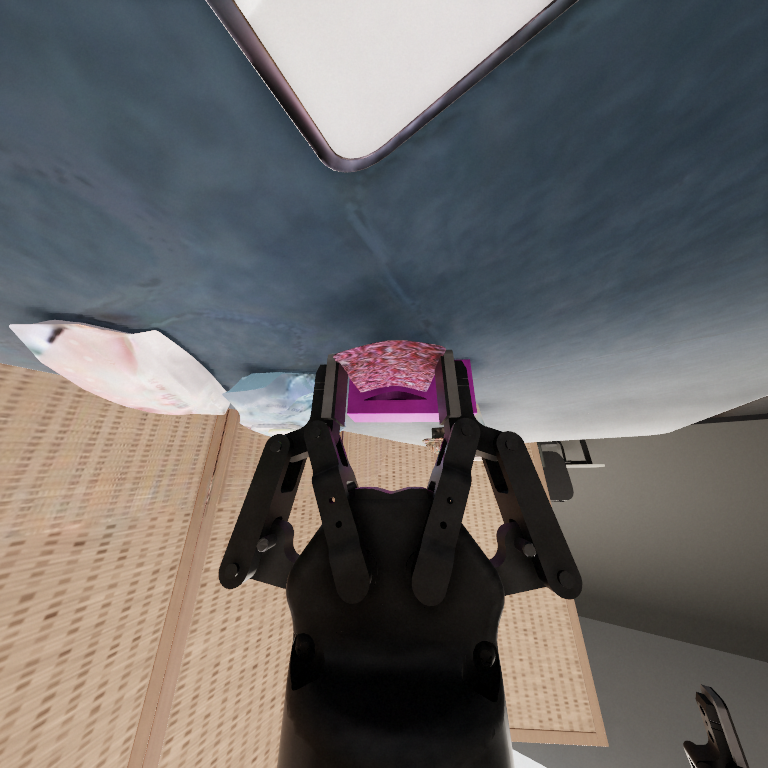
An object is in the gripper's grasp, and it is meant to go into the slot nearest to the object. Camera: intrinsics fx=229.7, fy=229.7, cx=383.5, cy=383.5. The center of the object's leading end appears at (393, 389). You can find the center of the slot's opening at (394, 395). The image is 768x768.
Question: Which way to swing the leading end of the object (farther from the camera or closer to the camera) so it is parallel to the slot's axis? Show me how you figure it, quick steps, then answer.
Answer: If it were straight, the object would be seen about 20° from end-on
It's seen about 14° from end-on
Its tail end leans 20 - 14 = 6° closer to the camera, so its leading end points farther from the camera
So: closer
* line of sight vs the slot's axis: 19°
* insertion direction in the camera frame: [0.08, 0.36, 0.93]
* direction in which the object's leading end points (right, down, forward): [0.07, 0.26, 0.96]

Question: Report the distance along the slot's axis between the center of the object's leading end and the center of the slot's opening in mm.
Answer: Unclear from this far: probably 1 to 23 mm. A closer look would settle it.
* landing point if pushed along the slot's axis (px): (394, 395)
